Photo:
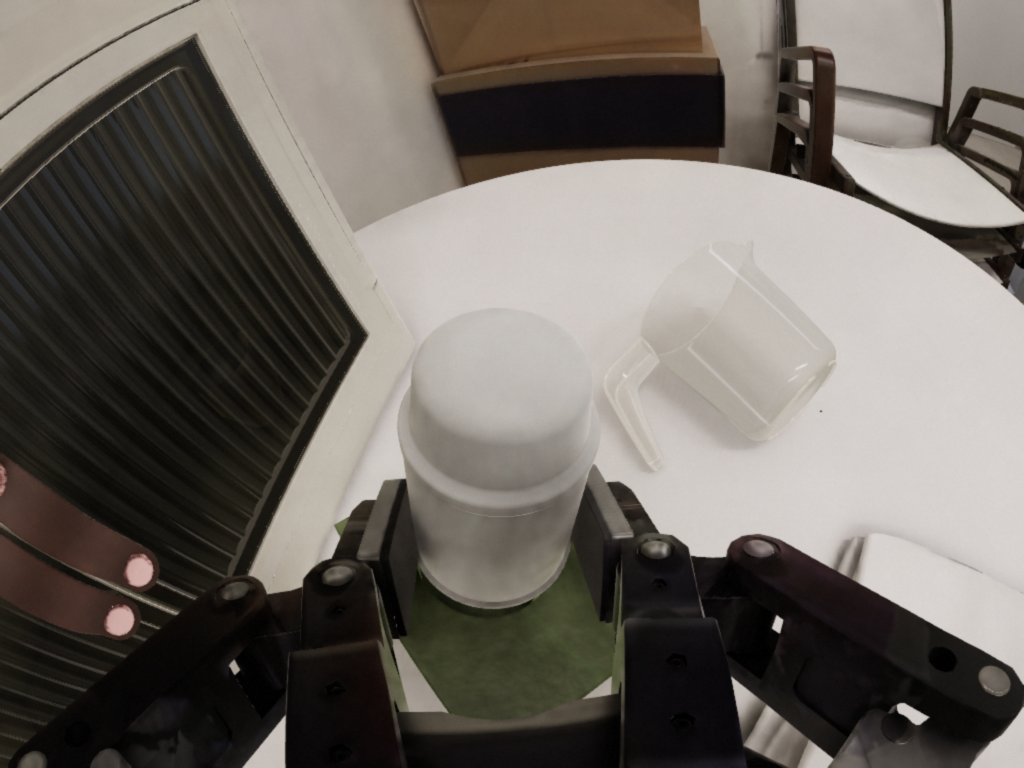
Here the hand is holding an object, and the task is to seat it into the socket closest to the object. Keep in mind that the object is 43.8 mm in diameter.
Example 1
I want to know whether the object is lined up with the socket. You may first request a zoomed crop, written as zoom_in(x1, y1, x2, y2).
zoom_in(270, 220, 770, 720)
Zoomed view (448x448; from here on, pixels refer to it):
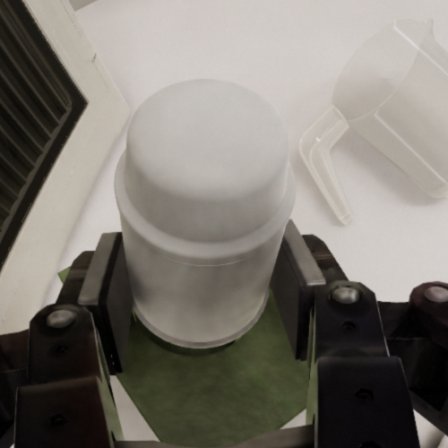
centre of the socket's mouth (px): (193, 292)
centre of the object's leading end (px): (198, 282)
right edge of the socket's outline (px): (257, 294)
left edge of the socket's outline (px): (129, 289)
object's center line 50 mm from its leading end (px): (207, 188)
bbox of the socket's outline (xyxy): [129, 234, 256, 356]
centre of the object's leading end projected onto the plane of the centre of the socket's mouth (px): (195, 294)
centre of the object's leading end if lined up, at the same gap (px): (196, 280)
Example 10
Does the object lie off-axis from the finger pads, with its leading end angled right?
no
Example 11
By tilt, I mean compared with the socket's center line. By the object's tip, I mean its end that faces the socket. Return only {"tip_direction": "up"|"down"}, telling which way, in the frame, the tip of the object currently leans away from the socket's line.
{"tip_direction": "down"}
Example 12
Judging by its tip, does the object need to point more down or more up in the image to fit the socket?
up
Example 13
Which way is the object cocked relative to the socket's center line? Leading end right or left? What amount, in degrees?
right, 2 deg
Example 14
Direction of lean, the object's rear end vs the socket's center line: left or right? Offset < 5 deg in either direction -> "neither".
neither
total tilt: 8 deg
